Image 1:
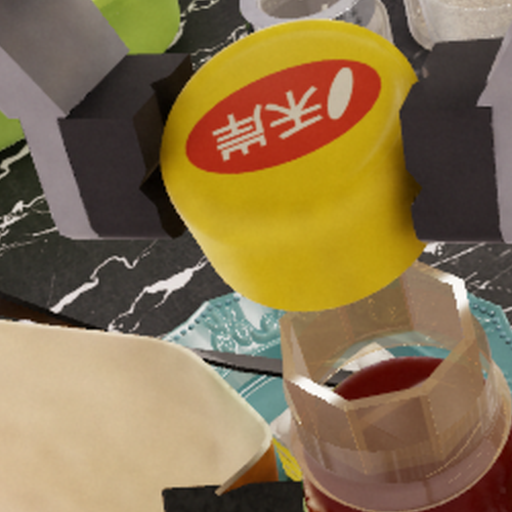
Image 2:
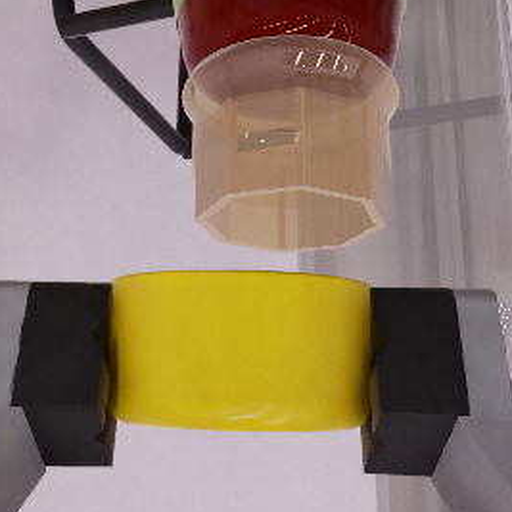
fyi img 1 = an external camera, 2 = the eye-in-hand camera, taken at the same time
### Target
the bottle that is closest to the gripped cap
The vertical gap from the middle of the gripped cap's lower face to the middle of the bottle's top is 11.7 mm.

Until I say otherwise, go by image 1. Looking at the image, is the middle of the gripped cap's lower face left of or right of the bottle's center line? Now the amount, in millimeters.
left, 1.9 mm
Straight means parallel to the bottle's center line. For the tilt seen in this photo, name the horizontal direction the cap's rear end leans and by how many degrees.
Left, 5°
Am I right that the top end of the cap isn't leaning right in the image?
Yes
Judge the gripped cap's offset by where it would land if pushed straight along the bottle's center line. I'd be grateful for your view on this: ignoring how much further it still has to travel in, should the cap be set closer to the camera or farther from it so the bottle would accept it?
closer
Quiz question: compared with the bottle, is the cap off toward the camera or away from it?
Away from it
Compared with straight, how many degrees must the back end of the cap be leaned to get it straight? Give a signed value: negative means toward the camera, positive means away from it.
+11°
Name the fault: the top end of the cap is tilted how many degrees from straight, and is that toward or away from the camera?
11 degrees toward the camera
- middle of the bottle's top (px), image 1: (374, 328)
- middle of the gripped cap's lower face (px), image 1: (322, 203)
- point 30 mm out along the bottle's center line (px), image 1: (323, 142)
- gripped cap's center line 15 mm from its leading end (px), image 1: (287, 127)
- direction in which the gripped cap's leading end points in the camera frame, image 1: [0.28, 0.44, 0.85]
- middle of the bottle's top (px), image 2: (290, 222)
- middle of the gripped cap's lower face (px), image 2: (240, 283)
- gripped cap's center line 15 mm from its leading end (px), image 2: (238, 409)
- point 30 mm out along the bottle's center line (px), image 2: (292, 450)
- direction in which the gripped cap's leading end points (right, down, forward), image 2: [0.02, -0.98, 0.18]
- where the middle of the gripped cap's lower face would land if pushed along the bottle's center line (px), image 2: (241, 193)
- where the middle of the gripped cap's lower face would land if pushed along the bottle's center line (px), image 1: (341, 268)
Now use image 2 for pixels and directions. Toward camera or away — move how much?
10.1 mm away from the camera.
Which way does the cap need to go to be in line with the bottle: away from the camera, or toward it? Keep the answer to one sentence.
It needs to go away from the camera.
